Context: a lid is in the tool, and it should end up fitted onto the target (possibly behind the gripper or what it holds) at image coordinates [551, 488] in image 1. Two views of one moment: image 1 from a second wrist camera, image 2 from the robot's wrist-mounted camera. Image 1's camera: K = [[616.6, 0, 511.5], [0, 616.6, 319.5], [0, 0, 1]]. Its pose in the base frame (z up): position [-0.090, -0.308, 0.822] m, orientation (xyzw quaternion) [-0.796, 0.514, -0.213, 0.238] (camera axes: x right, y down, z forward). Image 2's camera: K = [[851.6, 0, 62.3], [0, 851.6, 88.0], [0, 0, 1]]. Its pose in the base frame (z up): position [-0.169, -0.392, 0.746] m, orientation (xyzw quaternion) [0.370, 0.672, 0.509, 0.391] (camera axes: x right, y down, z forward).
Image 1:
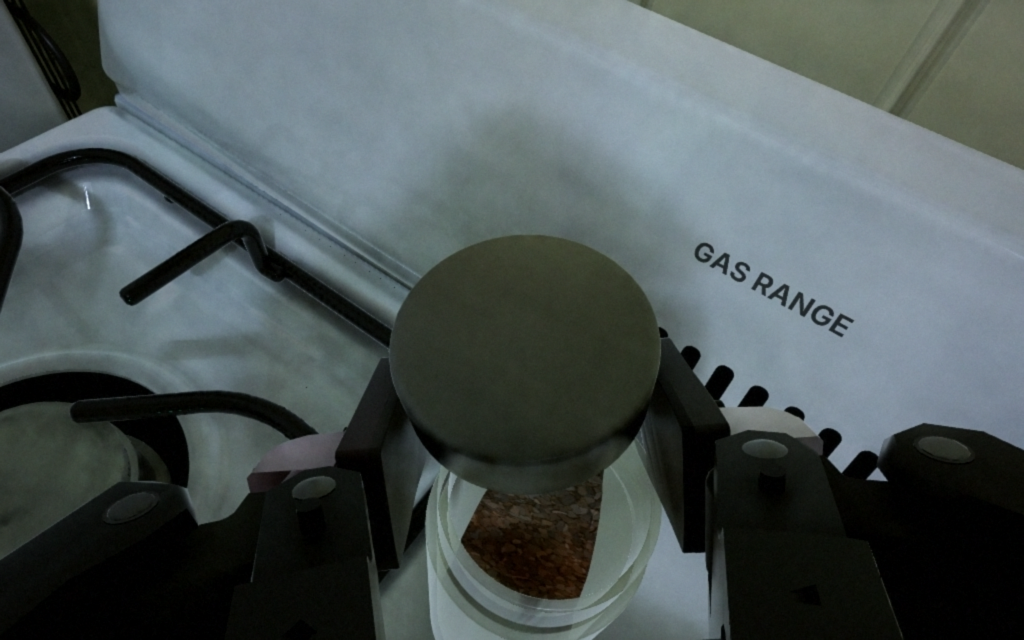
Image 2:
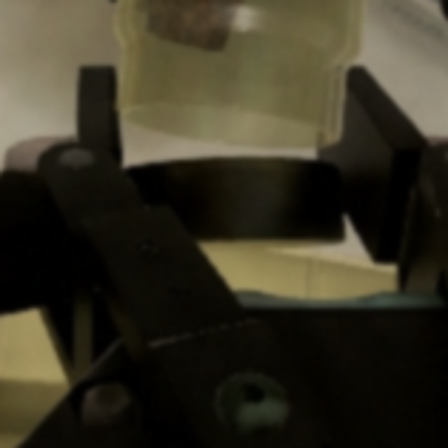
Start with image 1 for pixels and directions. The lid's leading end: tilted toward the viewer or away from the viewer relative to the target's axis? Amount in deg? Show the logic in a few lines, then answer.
Leading end at x=526, y=376
10 mm back along its center line: x=524, y=346
If it were straight, that would be at x=533, y=344
The difference has a component of 4.6 px toward the viewer
At about 4.95 px/mm, that's 4.6 / 4.95 = 0.9 mm
Its tail end leans asin(0.9 / 10) = 5° that way, so its leading end points away from the viewer
=> Away, 5 degrees
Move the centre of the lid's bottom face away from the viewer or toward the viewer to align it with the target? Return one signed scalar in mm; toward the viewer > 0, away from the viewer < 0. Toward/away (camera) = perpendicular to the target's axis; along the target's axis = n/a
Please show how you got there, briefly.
Image 1: leading end at x=526, y=376, target at x=551, y=488
Image 2: leading end at x=221, y=172, target at x=224, y=129
Let g be the gap along the axis, d the offset away from image 1's camera, and s the offset to the right in image 1
s ≈ -9.4 mm
In image 1 it looks 16.4 mm out along the axis: 0.4 g + 0.91 d + 0.1 s = 16.4
In image 2 it looks 8.2 mm out along the axis: 0.99 g + 0.14 d - 0.07 s = 8.2
Solving: g = 5.2 mm, d = 16.7 mm
=> 16.7
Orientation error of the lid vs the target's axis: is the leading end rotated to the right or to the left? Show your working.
Leading end at x=526, y=376
10 mm back along its center line: x=524, y=346
If it were straight, that would be at x=533, y=344
The difference has a component of 8.3 px to the left
At about 6.04 px/mm, that's 8.3 / 6.04 = 1.4 mm
Its tail end leans asin(1.4 / 10) = 8° that way, so its leading end points to the right
=> Right
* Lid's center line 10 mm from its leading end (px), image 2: x=223, y=224
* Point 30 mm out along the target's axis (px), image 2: x=203, y=307
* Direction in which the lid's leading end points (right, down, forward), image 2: [-0.01, -0.97, 0.22]
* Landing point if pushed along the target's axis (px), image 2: x=224, y=144
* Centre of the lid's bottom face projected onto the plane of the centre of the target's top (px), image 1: x=523, y=391
